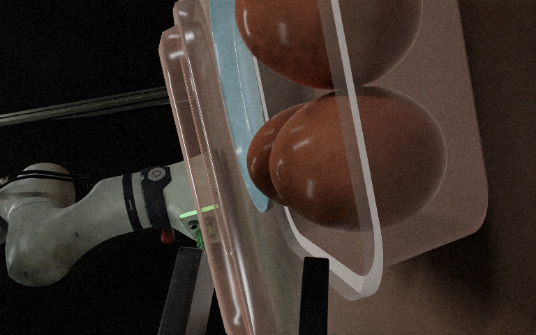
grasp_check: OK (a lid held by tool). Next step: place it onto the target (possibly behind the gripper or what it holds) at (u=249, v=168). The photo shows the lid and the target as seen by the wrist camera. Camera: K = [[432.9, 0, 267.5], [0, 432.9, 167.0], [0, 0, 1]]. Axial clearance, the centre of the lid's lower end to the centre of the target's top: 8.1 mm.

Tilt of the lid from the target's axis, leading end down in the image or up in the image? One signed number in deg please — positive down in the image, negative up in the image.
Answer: -1

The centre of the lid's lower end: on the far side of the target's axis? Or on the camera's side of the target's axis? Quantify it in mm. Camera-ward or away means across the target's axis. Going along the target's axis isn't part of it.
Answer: Unclear from this view: somewhere between 7.0 mm to the camera's side and 4.0 mm to the far side. A closer look or another angle would help.

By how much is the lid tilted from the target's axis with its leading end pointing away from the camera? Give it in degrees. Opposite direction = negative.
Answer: -1

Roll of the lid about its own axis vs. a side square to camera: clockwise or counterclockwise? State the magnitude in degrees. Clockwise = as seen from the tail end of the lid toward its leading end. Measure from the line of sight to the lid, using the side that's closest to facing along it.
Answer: clockwise, 8°
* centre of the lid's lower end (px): [227, 173]
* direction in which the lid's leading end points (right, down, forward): [0.96, -0.23, 0.16]
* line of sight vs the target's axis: 82°
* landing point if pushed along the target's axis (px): [250, 168]
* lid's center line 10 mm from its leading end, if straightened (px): [199, 180]
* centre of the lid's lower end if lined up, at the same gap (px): [226, 173]
